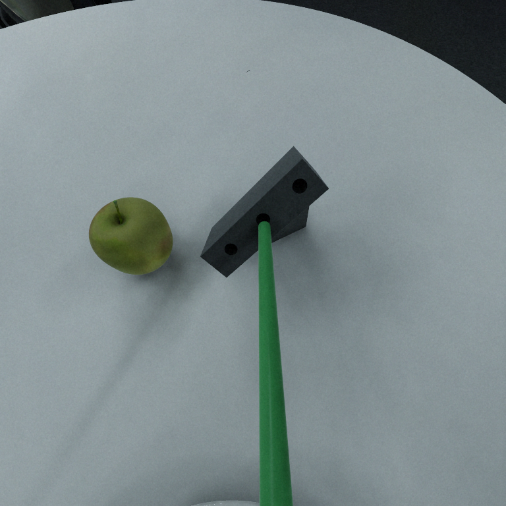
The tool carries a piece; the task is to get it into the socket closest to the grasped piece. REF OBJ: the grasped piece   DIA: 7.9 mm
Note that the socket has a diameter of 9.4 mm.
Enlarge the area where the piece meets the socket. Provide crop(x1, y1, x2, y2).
crop(210, 190, 310, 290)
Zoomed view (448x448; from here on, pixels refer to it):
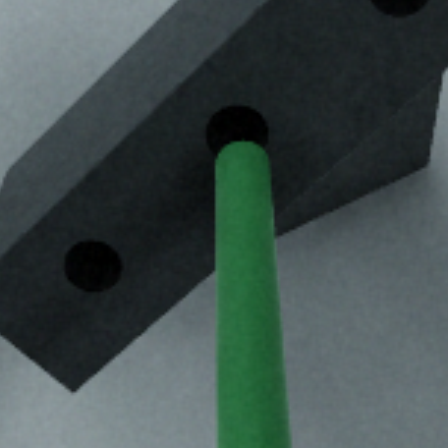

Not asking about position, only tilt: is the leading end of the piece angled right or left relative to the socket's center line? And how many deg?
1.0° left

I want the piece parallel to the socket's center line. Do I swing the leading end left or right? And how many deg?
1.0° right

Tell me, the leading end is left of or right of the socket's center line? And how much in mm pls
1 mm right

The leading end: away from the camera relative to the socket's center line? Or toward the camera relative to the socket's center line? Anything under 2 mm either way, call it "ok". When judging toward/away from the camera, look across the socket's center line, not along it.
away

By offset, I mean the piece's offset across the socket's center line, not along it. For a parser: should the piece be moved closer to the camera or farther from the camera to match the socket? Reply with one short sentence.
It should be moved closer to the camera.

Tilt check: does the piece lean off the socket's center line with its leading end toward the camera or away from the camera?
toward

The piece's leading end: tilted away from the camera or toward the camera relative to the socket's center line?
toward

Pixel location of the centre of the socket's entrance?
[236, 134]

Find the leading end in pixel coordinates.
[242, 165]

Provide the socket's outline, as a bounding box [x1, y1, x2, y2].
[205, 104, 268, 163]

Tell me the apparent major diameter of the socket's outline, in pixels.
63

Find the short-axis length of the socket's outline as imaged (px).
59

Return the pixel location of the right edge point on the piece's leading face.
[269, 164]

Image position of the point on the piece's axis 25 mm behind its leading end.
[246, 256]

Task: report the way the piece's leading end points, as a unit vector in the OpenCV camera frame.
[0.01, -0.55, 0.83]

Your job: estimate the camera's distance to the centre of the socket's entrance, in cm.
18.4 cm

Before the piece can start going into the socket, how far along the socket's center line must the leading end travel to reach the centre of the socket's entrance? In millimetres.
5 mm

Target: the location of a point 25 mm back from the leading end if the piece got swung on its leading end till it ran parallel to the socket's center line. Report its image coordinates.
[242, 243]

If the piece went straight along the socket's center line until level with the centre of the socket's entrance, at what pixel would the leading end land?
[242, 151]

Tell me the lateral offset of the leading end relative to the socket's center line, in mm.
3
